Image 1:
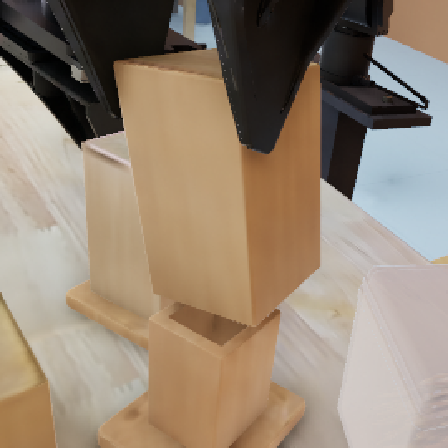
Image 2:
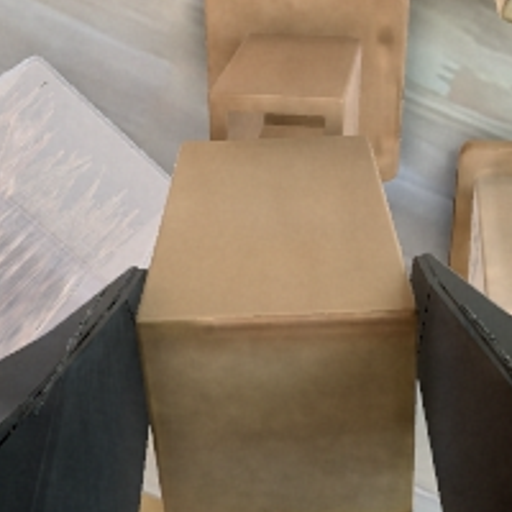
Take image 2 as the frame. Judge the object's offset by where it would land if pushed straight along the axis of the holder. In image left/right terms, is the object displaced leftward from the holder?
No

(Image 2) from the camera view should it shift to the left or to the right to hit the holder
to the left

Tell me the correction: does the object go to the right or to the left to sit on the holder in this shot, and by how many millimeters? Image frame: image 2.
To the left, 6.0 millimeters

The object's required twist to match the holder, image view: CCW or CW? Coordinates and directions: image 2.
CW

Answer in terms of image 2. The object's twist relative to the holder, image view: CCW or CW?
CCW

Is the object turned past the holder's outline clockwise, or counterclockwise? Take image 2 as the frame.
counterclockwise

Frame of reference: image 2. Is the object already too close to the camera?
No

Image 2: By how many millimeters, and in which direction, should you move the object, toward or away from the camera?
12.1 mm toward the camera

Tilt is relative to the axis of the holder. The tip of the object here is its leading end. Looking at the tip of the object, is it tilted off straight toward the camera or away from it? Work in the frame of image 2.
Away

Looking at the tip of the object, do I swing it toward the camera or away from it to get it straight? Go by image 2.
Toward

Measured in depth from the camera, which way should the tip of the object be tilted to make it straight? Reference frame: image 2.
Toward the camera

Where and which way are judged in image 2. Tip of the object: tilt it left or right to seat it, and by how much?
Right by 8°

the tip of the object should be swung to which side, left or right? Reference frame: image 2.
right

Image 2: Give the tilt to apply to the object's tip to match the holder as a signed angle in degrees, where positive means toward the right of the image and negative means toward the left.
+8°
